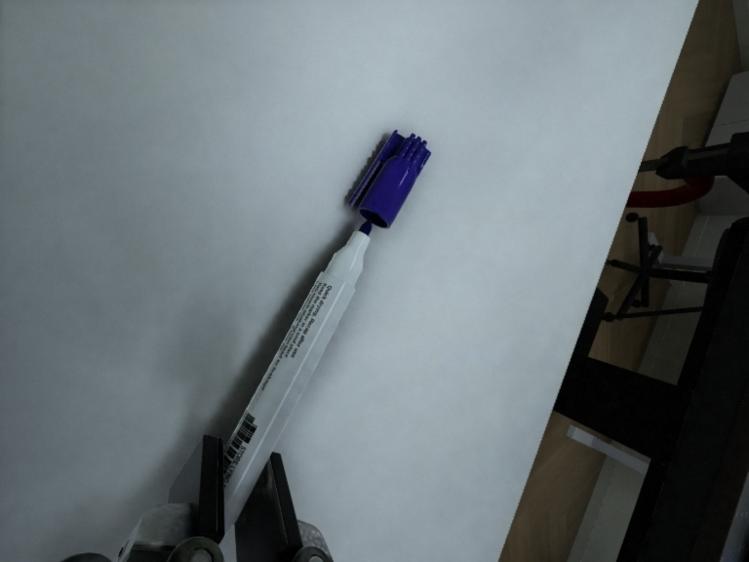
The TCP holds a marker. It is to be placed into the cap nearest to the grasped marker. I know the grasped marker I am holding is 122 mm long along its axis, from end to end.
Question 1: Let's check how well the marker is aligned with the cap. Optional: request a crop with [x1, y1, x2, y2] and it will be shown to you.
[310, 170, 410, 270]
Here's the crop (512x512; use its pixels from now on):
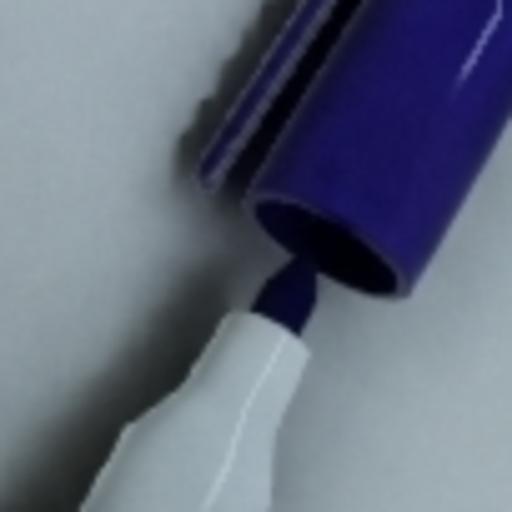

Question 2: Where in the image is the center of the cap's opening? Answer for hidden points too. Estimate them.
(326, 248)

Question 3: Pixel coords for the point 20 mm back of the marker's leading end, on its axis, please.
(195, 472)

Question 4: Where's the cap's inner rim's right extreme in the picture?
(397, 290)

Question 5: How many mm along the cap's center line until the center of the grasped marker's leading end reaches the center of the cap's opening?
2 mm

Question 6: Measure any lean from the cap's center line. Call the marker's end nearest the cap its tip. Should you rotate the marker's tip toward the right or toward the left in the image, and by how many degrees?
Toward the right, 2.1°

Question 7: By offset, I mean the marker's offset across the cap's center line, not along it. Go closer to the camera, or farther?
Farther.

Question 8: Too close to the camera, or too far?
Too close.

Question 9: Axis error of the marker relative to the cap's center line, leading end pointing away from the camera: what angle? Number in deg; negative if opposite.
4.5

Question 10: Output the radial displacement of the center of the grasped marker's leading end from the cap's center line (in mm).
2 mm
